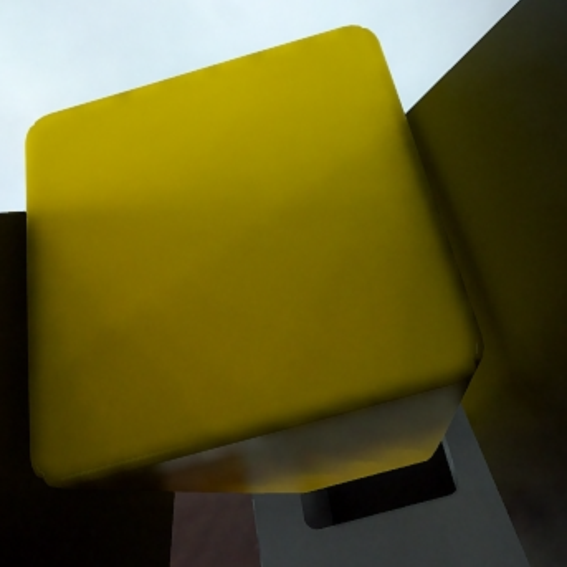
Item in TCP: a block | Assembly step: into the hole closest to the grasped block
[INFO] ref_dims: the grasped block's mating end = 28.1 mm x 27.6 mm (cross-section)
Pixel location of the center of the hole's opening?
(364, 432)

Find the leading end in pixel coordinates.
(348, 405)

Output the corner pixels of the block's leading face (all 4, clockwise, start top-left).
(267, 356), (396, 321), (437, 458), (295, 495)

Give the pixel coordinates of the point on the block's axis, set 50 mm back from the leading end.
(304, 336)

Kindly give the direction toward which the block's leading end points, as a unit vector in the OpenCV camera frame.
[0.12, 0.35, 0.93]

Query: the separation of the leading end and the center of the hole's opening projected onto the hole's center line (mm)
14 mm

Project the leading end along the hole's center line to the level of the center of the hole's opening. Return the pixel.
(359, 423)

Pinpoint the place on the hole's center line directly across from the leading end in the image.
(353, 414)

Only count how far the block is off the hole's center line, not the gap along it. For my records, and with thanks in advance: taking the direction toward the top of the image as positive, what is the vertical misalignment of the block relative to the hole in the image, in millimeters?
+2 mm

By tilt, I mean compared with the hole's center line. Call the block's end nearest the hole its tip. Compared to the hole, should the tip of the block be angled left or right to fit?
Right.

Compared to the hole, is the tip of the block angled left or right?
Left.

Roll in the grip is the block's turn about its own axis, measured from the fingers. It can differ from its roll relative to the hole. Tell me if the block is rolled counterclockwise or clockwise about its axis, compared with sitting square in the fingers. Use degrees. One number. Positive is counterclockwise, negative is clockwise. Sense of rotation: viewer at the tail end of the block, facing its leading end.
1

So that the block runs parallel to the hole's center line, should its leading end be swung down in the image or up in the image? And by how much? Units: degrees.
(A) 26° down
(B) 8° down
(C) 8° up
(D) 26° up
B

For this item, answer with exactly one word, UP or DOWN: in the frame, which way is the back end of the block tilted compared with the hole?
DOWN
